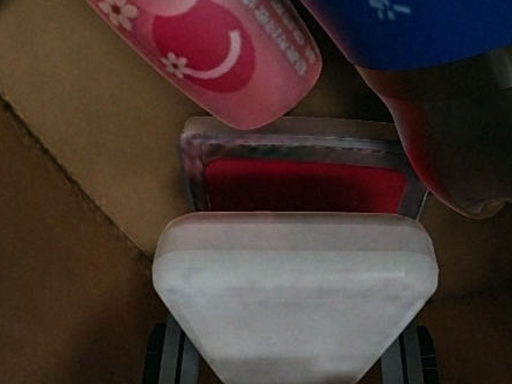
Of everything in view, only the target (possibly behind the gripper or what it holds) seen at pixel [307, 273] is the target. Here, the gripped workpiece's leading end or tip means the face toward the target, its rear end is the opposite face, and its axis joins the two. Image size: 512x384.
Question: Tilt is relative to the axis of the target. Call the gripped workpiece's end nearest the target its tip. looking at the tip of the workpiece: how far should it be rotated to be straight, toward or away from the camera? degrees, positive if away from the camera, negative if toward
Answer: +6°

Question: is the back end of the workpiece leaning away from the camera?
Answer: yes

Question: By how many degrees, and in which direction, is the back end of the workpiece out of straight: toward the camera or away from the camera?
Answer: 6°, away from the camera

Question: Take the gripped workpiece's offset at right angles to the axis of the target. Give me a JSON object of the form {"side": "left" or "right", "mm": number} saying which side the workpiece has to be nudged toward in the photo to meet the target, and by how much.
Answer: {"side": "right", "mm": 6}

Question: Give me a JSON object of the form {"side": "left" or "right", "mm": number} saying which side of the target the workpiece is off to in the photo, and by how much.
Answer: {"side": "left", "mm": 6}

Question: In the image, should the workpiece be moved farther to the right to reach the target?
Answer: Yes

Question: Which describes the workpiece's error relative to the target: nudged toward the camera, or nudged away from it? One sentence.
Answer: It's nudged toward the camera.
